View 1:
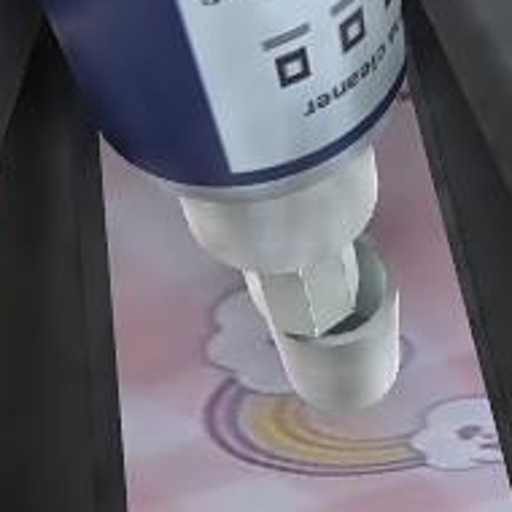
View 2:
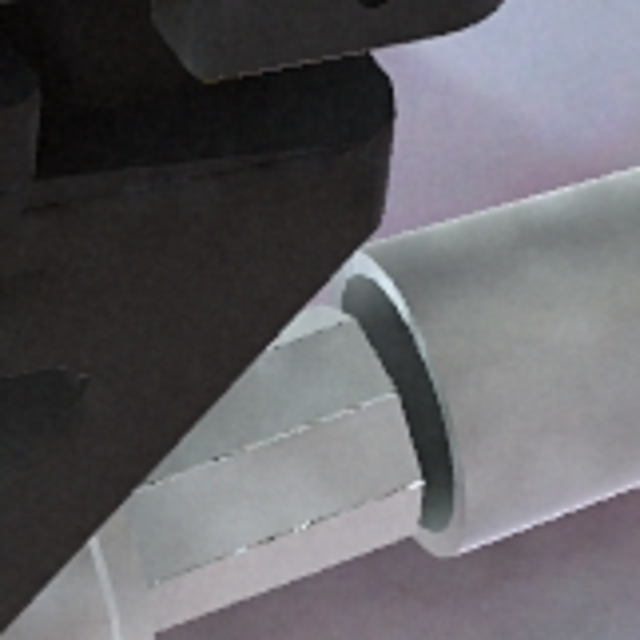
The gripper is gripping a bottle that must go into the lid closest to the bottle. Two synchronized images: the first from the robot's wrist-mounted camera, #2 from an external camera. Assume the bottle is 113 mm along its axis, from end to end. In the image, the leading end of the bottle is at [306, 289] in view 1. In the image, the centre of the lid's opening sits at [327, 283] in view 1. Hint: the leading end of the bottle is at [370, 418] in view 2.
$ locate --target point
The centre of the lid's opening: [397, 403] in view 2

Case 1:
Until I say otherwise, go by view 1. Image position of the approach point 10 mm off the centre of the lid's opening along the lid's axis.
[319, 242]
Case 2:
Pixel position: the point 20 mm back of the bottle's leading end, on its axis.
[281, 197]
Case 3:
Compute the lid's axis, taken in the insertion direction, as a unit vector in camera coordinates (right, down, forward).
[0.17, 0.64, 0.75]
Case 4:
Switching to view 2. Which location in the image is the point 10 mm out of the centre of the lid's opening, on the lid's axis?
[235, 457]
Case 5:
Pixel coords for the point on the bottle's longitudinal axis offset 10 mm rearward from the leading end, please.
[209, 478]
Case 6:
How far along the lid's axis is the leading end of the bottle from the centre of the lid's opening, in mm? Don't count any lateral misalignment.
3 mm
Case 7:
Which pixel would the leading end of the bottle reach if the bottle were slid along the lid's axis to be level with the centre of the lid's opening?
[416, 403]
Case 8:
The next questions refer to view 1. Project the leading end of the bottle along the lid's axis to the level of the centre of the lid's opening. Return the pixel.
[308, 300]
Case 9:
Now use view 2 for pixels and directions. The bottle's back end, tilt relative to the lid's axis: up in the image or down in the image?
down
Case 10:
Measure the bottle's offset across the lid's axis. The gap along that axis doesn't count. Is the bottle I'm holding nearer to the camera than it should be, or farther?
It's nearer than it should be.
